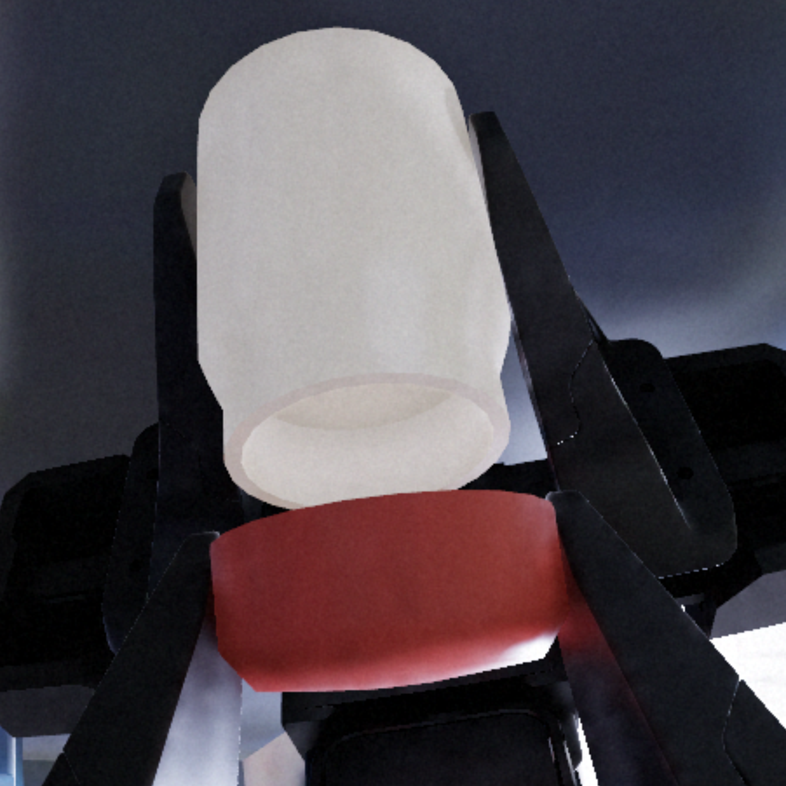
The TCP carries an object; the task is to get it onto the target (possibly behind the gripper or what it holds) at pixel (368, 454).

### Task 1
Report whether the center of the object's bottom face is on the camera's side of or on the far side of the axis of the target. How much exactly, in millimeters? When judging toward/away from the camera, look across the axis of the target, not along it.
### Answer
far side, 6.6 mm
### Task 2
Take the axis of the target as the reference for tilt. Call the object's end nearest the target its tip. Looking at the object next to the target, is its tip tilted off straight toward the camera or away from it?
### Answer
Its tip is tilted off toward the camera.
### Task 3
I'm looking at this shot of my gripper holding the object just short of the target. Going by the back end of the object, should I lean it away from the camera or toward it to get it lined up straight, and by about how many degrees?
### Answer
Toward the camera, 11°
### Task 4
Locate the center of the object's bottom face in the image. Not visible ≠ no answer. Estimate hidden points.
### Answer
(383, 537)
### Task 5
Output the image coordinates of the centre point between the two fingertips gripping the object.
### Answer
(369, 539)
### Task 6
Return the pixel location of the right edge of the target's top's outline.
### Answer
(511, 436)
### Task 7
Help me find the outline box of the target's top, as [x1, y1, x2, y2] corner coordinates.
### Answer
[225, 374, 508, 514]
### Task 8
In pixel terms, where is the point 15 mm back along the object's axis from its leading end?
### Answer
(397, 660)
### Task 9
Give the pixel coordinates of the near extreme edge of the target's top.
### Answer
(358, 374)
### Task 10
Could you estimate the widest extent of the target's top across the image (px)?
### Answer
286 px
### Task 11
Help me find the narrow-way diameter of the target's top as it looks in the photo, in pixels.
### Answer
136 px
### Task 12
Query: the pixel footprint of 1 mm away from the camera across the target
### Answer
4.0
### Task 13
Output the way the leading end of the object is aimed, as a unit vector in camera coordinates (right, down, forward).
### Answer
[-0.12, -0.96, 0.26]
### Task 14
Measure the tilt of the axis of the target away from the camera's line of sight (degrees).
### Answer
62°
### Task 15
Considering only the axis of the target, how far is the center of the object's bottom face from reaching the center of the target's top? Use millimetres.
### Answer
8.0 mm
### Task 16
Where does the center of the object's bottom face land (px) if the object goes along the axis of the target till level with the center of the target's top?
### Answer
(375, 478)
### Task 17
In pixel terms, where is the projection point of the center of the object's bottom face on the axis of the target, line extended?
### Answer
(376, 515)
